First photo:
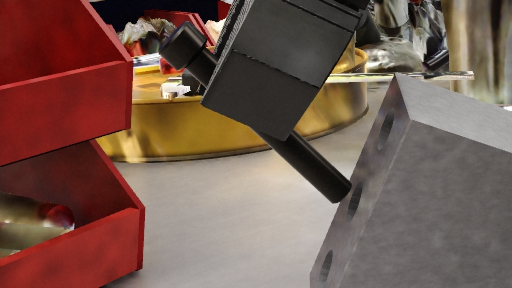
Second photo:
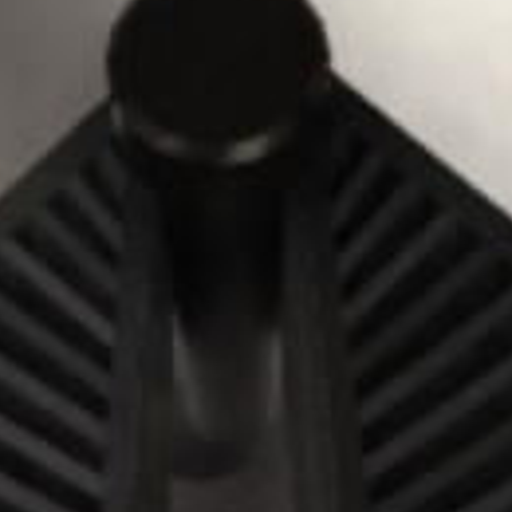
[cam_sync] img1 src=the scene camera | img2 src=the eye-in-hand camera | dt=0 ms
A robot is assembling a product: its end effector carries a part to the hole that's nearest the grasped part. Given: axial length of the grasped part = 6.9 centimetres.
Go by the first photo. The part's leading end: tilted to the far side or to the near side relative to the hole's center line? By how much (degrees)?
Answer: far side, 11°
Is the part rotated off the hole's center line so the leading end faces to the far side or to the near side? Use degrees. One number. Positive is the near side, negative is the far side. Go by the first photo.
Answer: -11
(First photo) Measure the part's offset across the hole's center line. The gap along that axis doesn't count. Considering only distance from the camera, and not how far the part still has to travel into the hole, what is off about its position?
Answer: It is too far from the camera
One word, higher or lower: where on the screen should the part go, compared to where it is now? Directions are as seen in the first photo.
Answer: lower
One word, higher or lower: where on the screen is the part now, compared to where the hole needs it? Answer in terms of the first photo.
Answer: higher
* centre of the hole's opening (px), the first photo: (354, 202)
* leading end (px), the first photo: (342, 193)
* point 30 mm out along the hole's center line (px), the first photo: (258, 171)
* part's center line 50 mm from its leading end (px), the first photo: (221, 81)
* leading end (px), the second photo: (233, 408)
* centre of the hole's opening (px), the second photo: (197, 428)
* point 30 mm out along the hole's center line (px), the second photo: (205, 197)
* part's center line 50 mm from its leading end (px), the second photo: (224, 196)
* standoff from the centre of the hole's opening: 3.5 mm
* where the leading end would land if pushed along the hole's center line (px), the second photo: (231, 431)
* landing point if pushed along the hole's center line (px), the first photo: (353, 197)
